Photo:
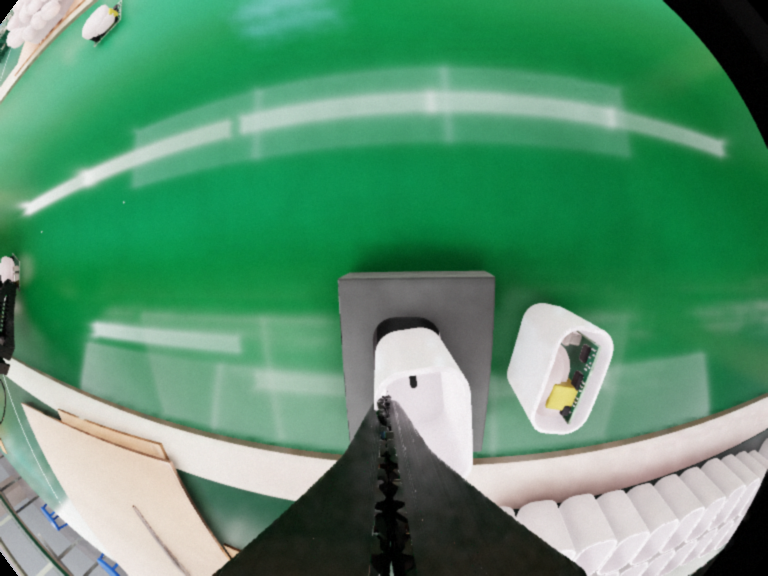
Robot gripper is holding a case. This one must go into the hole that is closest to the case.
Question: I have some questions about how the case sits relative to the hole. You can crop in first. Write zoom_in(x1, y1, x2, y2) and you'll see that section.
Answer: zoom_in(300, 270, 490, 460)
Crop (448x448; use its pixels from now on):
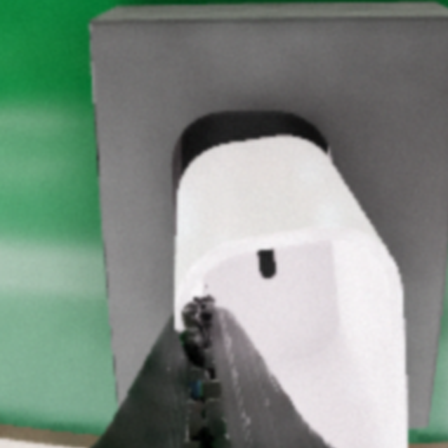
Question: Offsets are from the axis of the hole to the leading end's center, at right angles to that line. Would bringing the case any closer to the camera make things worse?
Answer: No
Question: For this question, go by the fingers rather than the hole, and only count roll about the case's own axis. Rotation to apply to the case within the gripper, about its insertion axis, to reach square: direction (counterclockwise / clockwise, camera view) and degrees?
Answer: clockwise, 7°
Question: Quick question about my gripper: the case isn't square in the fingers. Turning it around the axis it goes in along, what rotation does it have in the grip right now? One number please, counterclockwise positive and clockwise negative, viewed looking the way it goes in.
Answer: 7°
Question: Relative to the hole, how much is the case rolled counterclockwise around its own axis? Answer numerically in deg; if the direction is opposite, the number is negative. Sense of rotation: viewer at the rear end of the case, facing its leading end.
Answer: 7
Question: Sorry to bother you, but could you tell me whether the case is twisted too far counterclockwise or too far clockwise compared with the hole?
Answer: Counterclockwise
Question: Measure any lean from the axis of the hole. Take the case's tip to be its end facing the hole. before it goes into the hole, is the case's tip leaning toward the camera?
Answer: no
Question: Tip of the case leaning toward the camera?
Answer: No
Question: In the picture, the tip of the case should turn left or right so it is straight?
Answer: right
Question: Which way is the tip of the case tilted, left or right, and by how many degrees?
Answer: Left, 8 degrees
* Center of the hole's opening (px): (251,235)
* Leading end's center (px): (266,260)
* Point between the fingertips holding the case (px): (202,339)
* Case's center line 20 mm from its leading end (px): (280,314)
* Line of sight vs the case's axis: 25°
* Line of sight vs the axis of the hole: 24°
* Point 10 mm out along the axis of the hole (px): (248,259)
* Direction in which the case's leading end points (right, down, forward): [-0.01, -0.13, 0.99]
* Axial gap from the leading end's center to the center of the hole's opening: 4 mm
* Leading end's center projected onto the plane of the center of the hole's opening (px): (267,251)
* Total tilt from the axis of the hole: 8°
